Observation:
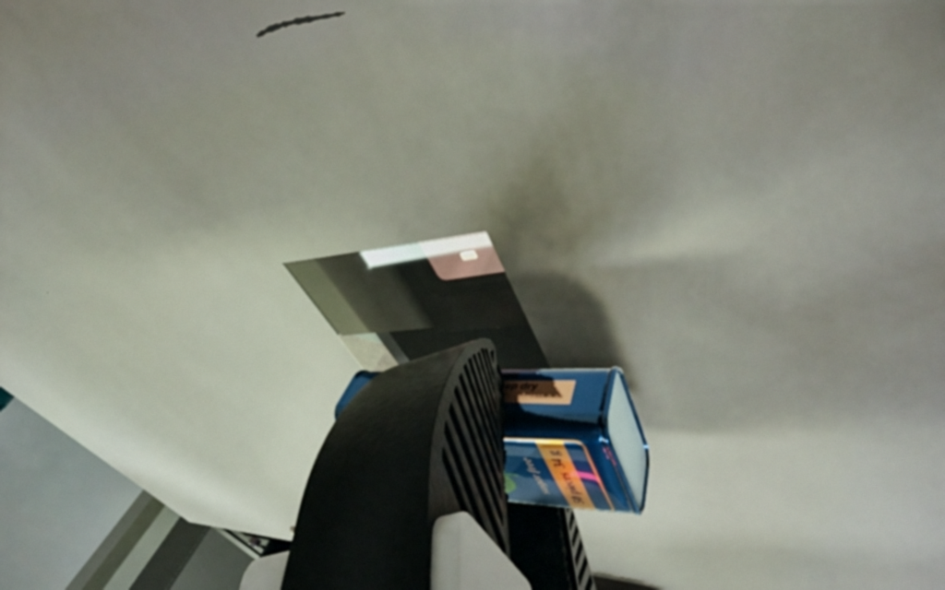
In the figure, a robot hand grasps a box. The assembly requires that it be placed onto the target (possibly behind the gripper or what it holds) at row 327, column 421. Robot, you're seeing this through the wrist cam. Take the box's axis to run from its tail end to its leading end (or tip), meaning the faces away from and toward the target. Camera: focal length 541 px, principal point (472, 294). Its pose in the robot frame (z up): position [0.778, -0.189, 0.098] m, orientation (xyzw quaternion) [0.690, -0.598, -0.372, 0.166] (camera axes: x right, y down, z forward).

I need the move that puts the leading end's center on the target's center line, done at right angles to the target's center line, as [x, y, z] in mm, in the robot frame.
[9.8, 28.6, 0.0]
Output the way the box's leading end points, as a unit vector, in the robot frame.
[0.00, -0.01, -1.00]
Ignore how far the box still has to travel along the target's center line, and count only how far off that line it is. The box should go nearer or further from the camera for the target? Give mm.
Nearer, 2.2 mm.
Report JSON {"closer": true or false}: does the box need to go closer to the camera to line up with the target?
{"closer": true}
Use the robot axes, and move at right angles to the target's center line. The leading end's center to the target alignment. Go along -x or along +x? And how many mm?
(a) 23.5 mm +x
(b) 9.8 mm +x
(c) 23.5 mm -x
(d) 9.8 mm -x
b
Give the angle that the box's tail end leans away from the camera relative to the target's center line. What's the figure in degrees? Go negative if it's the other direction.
0
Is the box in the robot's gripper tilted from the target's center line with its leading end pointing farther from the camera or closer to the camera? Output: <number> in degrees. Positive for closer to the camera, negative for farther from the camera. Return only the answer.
0
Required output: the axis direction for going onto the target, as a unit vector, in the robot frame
[0.00, 0.00, -1.00]
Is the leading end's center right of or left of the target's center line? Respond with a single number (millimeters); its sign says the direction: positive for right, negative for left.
30.2
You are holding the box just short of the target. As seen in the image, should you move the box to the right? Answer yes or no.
No
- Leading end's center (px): (498, 405)
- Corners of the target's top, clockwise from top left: (280, 263), (485, 228), (562, 391), (378, 391)
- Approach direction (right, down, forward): [0.31, -0.67, 0.67]
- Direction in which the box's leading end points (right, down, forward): [0.32, -0.67, 0.67]
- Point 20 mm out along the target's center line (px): (393, 378)
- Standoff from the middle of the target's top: 12.9 mm
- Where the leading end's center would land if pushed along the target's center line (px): (510, 370)
